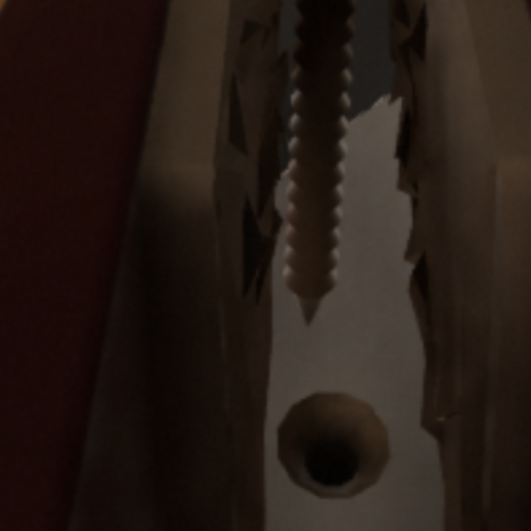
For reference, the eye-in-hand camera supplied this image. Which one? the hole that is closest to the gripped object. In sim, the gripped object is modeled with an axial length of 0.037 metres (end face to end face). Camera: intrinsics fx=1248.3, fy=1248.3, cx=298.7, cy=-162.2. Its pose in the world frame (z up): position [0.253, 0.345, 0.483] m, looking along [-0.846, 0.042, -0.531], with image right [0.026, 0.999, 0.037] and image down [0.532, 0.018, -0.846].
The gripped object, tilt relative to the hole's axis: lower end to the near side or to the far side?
Near side

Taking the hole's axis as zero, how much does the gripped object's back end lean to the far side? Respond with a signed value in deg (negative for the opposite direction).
5

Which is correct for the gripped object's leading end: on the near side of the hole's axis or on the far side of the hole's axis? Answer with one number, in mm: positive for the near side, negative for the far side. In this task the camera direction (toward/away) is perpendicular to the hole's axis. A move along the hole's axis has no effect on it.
-3.9

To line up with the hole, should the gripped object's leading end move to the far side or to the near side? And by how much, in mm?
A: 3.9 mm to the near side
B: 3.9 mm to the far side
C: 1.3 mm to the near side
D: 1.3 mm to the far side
A

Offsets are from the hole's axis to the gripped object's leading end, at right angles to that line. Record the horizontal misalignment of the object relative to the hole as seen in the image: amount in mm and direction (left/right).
2.3 mm left

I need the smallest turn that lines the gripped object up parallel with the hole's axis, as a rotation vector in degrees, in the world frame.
[0, 5, 0]

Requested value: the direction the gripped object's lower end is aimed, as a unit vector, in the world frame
[0.09, 0.00, -1.00]

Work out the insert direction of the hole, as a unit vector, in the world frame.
[0.00, 0.00, -1.00]

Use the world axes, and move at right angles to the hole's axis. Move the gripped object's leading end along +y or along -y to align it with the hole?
+y
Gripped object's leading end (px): (307, 328)
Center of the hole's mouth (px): (333, 443)
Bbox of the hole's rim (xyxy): [285, 399, 381, 489]
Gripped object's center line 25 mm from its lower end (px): (324, 24)
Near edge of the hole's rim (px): (330, 490)
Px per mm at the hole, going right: 14.8
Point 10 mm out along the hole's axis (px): (341, 350)
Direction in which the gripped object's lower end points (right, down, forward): [-0.04, 0.89, 0.46]

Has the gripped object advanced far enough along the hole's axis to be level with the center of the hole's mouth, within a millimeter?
No
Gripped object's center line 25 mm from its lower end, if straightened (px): (325, 48)
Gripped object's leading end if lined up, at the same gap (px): (338, 383)
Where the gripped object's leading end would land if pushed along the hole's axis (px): (303, 388)
